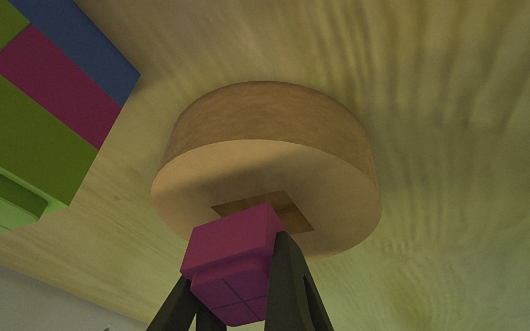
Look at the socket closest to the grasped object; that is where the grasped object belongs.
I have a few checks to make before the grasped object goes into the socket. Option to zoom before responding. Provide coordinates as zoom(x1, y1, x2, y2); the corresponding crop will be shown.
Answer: zoom(120, 81, 370, 331)
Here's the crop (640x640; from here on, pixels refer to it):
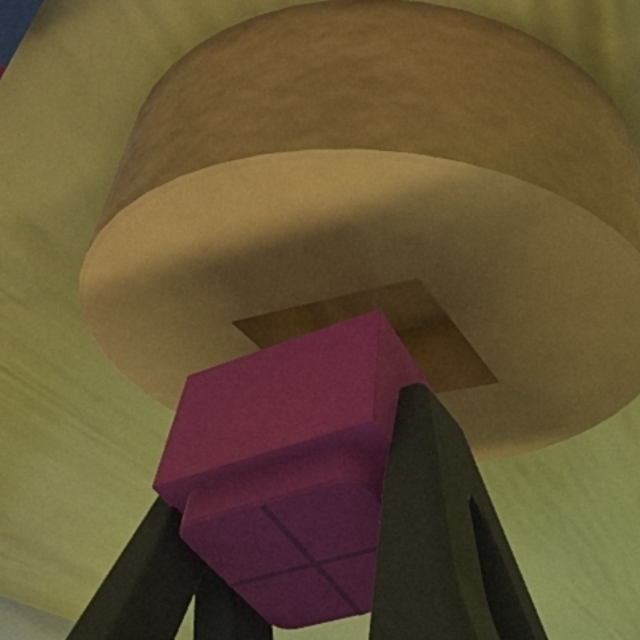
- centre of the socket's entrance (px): (369, 353)
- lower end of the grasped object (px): (332, 414)
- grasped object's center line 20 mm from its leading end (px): (318, 533)
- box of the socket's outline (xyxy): [230, 277, 500, 411]
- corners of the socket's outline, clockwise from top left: (230, 321), (418, 277), (500, 382), (331, 411)
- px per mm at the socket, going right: 6.2
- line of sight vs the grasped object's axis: 49°
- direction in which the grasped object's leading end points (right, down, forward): [0.05, -0.57, 0.82]
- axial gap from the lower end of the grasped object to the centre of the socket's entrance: 12 mm
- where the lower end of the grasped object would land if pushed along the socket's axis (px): (340, 343)
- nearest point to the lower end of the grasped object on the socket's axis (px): (363, 424)

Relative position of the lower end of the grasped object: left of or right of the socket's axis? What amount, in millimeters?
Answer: left, 5 mm

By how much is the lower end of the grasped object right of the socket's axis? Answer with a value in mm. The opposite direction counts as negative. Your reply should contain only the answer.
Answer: -5

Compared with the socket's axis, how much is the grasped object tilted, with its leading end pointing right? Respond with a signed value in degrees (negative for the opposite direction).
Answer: 0

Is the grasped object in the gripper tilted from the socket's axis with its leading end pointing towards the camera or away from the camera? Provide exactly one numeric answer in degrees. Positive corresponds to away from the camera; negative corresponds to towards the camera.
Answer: 15

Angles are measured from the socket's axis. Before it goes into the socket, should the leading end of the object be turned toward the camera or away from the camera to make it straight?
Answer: toward

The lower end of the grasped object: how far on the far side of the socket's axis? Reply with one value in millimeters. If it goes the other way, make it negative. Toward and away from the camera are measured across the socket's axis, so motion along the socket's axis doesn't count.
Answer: -2

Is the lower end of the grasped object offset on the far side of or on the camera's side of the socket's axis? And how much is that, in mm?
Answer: camera's side, 2 mm

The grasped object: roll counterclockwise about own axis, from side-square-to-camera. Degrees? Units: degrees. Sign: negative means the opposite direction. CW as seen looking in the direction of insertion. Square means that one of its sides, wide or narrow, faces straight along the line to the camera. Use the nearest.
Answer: 33

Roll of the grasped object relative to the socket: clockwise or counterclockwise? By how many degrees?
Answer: 0°
